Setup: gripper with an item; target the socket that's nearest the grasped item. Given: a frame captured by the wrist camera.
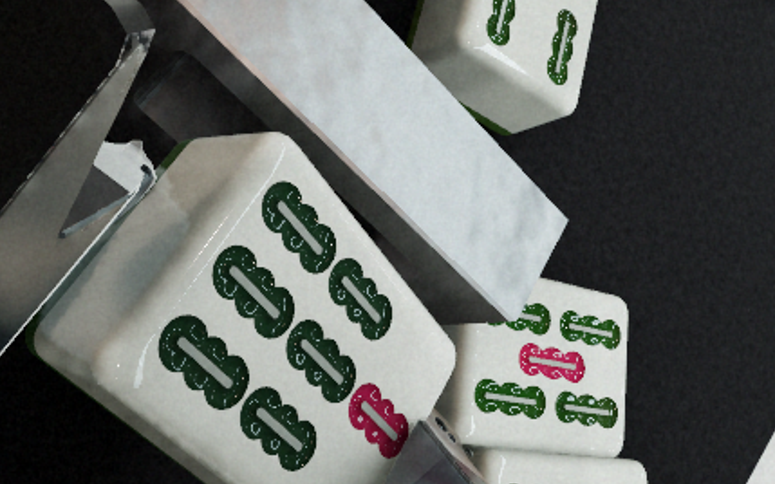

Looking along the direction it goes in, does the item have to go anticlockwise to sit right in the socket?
Yes

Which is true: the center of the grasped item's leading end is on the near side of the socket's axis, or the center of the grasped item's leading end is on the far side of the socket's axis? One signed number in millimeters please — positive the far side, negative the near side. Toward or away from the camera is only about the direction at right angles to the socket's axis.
-7.3

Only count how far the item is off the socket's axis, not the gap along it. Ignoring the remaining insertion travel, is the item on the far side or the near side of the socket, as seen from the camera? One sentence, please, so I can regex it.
It is on the near side.

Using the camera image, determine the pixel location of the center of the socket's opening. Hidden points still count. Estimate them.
x=273, y=185

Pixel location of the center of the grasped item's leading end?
x=330, y=246

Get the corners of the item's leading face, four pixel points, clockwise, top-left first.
x=184, y=132, x=288, y=121, x=468, y=352, x=359, y=329

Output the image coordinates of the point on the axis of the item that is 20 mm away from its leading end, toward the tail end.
x=248, y=369

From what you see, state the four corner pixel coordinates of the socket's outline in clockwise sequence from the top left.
x=180, y=44, x=426, y=276, x=341, y=288, x=129, y=99

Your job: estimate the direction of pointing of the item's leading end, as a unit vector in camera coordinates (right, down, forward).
[0.52, -0.76, 0.39]

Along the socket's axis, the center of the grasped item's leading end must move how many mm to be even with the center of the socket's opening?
5.9 mm

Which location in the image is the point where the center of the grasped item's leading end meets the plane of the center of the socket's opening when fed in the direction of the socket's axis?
x=352, y=213
